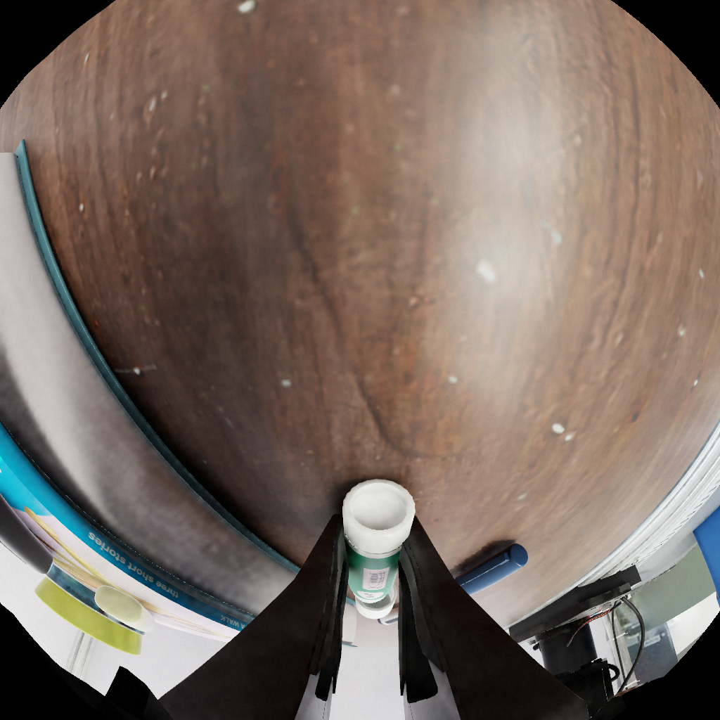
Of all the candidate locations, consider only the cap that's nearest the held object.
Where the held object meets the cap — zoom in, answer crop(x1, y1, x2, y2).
crop(330, 510, 430, 610)
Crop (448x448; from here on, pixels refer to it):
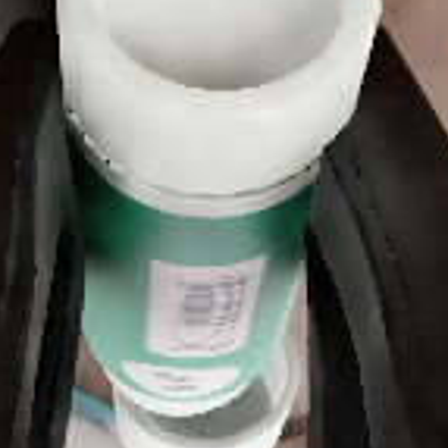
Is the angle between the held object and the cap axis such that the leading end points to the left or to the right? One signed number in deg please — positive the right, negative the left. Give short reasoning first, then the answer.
Leading end at [179, 352]
50 mm back along its center line: [201, 160]
If it were straight, that would be at [197, 160]
The difference has a component of 4.5 px to the right
At about 13.85 px/mm, that's 4.5 / 13.85 = 0.3 mm
Its back end leans asin(0.3 / 50) = 0° that way
Final answer: 0
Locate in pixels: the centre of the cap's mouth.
[206, 368]
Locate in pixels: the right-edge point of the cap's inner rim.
[287, 374]
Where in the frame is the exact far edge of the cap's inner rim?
[215, 299]
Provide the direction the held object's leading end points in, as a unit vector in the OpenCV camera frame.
[-0.01, 0.87, 0.49]
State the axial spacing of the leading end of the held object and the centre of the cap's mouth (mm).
4.4
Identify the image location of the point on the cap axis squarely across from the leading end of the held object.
[208, 357]
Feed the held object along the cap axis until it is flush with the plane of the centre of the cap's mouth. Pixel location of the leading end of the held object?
[178, 364]
